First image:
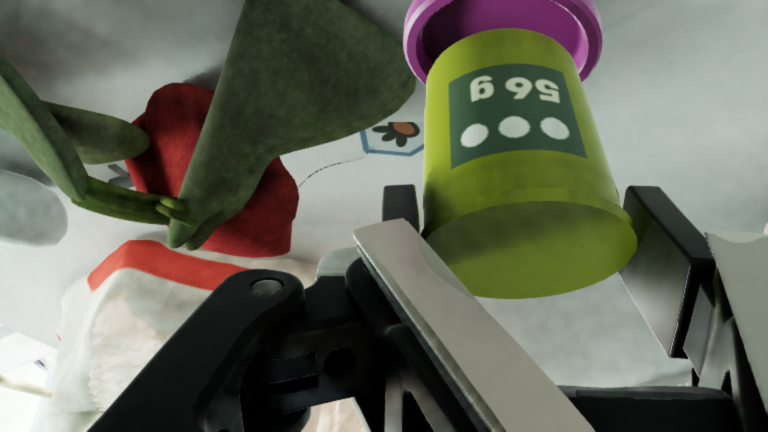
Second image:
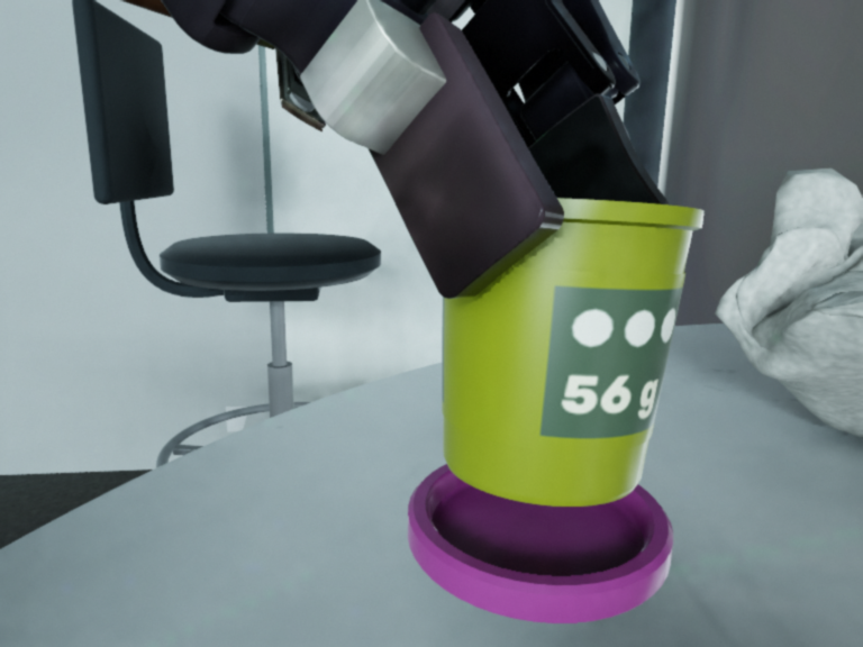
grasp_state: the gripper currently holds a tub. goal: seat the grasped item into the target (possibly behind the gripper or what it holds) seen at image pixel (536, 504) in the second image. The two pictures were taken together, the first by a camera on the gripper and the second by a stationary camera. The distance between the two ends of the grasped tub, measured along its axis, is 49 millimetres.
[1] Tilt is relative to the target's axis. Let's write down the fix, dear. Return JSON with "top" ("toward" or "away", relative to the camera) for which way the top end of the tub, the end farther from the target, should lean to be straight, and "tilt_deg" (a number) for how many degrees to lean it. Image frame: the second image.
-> {"top": "toward", "tilt_deg": 6}
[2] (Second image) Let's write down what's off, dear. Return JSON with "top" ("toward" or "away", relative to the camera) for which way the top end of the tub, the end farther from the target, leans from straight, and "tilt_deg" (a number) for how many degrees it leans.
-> {"top": "away", "tilt_deg": 6}
